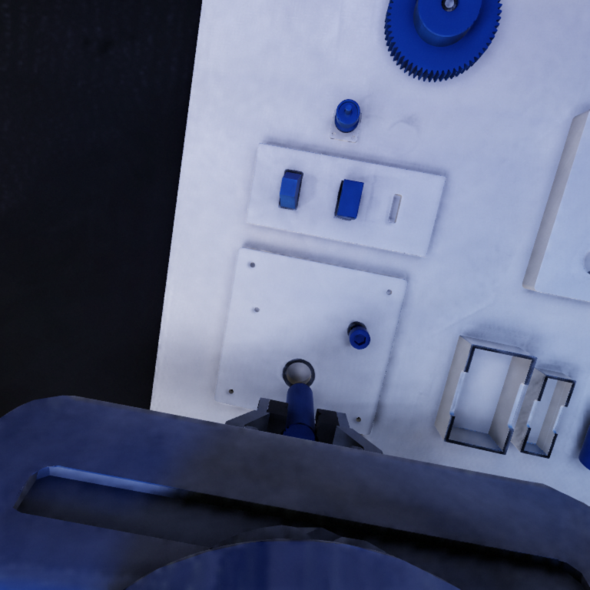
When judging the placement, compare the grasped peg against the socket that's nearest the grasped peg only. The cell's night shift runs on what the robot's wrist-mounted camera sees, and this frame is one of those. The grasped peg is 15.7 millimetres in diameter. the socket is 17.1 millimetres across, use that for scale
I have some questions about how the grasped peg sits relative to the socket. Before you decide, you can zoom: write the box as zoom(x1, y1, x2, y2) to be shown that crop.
zoom(230, 330, 350, 450)
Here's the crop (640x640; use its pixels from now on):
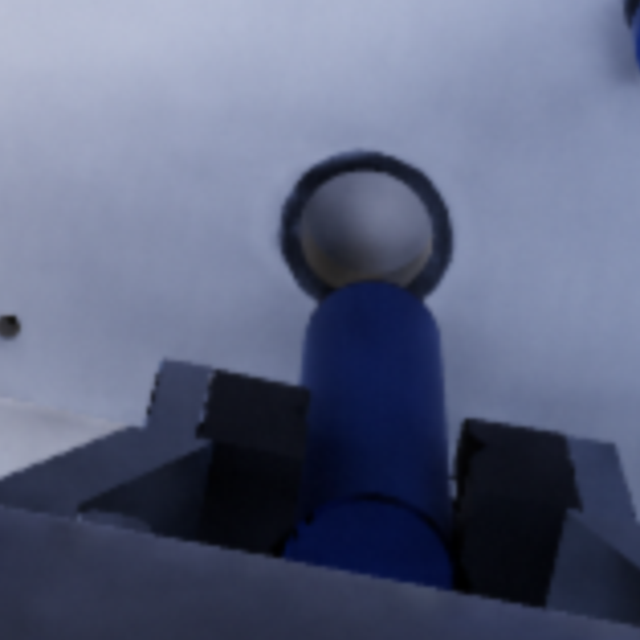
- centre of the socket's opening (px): (365, 235)
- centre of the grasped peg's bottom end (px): (372, 344)
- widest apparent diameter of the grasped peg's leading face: 138 px
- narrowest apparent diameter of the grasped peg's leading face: 131 px
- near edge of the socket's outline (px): (377, 171)
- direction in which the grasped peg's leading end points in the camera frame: [0.02, -0.14, 0.99]
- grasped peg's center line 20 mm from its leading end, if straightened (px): (357, 428)
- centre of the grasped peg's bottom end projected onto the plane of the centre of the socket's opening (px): (388, 250)

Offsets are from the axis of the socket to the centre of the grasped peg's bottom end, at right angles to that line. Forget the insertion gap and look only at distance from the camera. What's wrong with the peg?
Too far from the camera.

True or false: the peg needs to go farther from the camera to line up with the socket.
False

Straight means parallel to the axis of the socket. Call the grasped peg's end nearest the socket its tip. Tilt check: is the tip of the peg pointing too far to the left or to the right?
left

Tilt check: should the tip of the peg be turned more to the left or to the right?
right

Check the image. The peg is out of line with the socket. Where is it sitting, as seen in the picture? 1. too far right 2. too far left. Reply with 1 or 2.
1

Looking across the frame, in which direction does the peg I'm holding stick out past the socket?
To the right.
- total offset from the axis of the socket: 3.5 mm
